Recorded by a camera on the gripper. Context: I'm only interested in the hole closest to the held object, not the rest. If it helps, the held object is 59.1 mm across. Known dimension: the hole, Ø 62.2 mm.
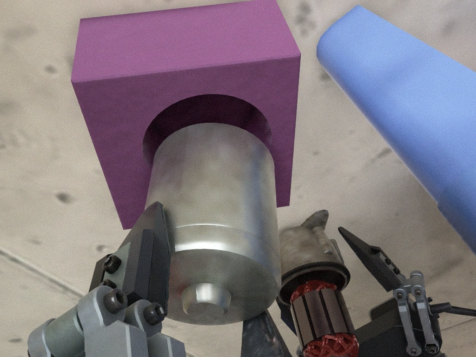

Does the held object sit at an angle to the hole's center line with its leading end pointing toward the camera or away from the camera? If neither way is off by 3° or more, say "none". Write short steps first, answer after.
Leading end at [214, 170]
50 mm back along its center line: [208, 253]
If it were straight, that would be at [228, 254]
The difference has a component of 2.5 px toward the camera
At about 1.37 px/mm, that's 2.5 / 1.37 = 1.8 mm
Its tail end leans asin(1.8 / 50) = 2° that way, so its leading end points away from the camera
Final answer: none
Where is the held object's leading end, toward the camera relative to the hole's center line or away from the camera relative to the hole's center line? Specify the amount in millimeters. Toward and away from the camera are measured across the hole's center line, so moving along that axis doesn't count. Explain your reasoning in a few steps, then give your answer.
Leading end at [214, 170], hole at [208, 147]
Gap along the axis ≈ 5.1 mm
Pushed straight in, it lands at [212, 162]
Its miss has a component of 15.8 px away from the camera
Scale that way ≈ 1.48 px/mm
Offset = 15.8 / 1.48 = 10.7 mm
Final answer: 10.7 mm away
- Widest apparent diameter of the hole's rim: 130 px
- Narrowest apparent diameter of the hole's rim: 96 px
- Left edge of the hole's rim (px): [144, 158]
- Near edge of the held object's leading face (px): [206, 122]
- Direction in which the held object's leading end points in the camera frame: [0.00, -0.71, 0.71]
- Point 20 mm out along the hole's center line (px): [213, 177]
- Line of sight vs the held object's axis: 44°
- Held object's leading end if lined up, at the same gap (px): [209, 154]
